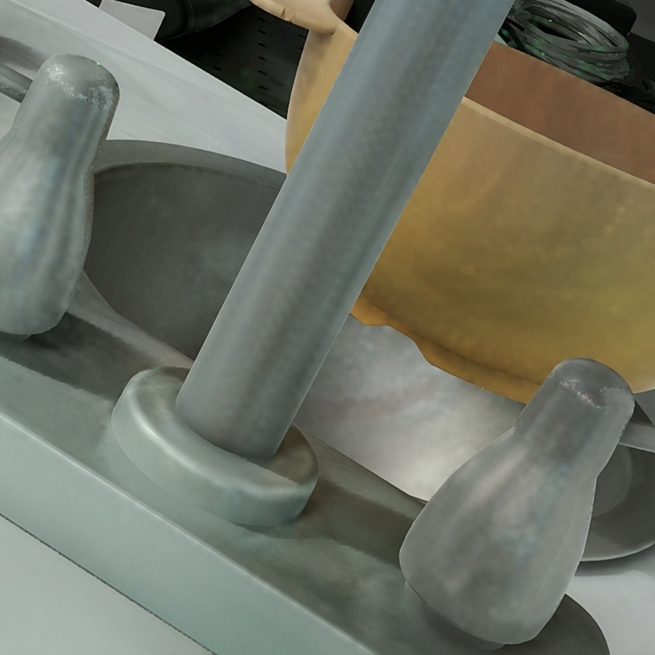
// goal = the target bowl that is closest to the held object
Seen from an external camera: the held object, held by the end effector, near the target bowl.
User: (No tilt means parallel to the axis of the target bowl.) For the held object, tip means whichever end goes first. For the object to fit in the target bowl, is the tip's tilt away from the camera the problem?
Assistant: No
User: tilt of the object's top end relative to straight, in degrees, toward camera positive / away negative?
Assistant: -6.0°
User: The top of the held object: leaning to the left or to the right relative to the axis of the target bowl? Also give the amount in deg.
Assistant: 3.2 deg left
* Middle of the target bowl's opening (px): (355, 328)
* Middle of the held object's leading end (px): (459, 332)
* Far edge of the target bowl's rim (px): (410, 241)
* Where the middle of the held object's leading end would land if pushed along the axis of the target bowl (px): (438, 369)
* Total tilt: 6.8 deg
